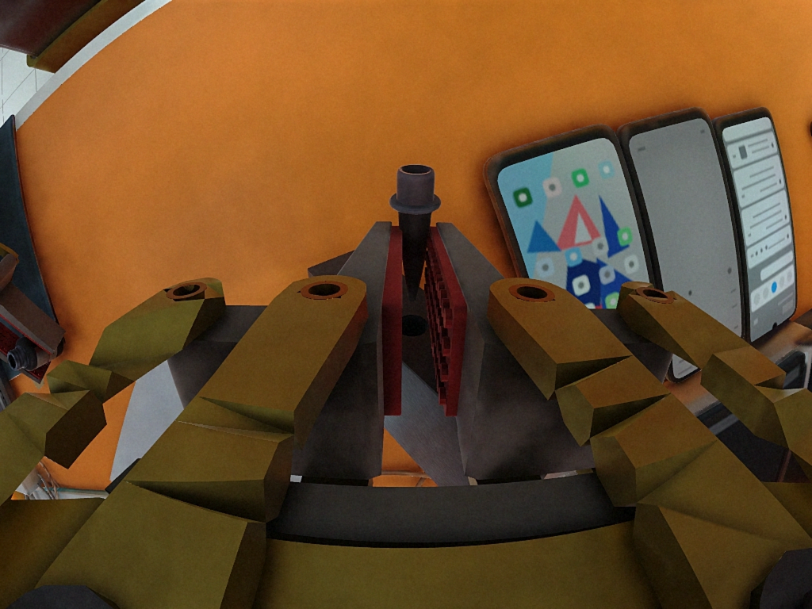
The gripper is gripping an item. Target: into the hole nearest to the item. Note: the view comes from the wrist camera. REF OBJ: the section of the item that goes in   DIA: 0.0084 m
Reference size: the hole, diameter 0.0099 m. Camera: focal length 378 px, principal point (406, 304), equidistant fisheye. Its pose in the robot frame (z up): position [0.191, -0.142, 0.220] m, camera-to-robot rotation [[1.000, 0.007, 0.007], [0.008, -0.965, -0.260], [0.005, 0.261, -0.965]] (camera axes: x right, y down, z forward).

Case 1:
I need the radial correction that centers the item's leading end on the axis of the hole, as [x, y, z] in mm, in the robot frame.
[-0.1, -2.3, 5.0]

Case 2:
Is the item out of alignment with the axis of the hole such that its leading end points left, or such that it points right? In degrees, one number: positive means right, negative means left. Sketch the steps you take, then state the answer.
Leading end at (412, 299)
30 mm back along its center line: (414, 210)
If it were straight, that would be at (414, 211)
The difference has a component of 0.2 px right
At about 3.76 px/mm, that's 0.2 / 3.76 = 0.1 mm
Its back end leans asin(0.1 / 30) = 0° that way
So: 0

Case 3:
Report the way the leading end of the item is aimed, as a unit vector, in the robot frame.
[0.00, -0.92, -0.39]

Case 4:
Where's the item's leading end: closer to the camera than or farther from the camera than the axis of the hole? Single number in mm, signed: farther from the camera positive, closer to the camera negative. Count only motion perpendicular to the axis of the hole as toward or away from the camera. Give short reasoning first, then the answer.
Leading end at (412, 299), hole at (411, 325)
Gap along the axis ≈ 5.6 mm
Pushed straight in, it lands at (412, 313)
Its miss has a component of 11.6 px farther from the camera
Scale that way ≈ 2.11 px/mm
Offset = 11.6 / 2.11 = 5.5 mm
So: 5.5

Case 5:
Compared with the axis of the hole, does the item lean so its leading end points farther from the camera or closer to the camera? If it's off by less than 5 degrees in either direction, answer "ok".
ok

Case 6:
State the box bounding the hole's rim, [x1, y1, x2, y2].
[395, 314, 428, 336]

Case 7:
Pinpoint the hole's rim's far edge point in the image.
(412, 314)

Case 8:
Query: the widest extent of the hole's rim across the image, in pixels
32 px

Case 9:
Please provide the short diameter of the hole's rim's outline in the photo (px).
22 px

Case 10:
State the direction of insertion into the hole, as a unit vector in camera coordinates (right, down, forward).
[-0.01, 0.77, 0.63]

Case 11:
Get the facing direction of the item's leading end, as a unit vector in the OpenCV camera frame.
[-0.01, 0.79, 0.62]
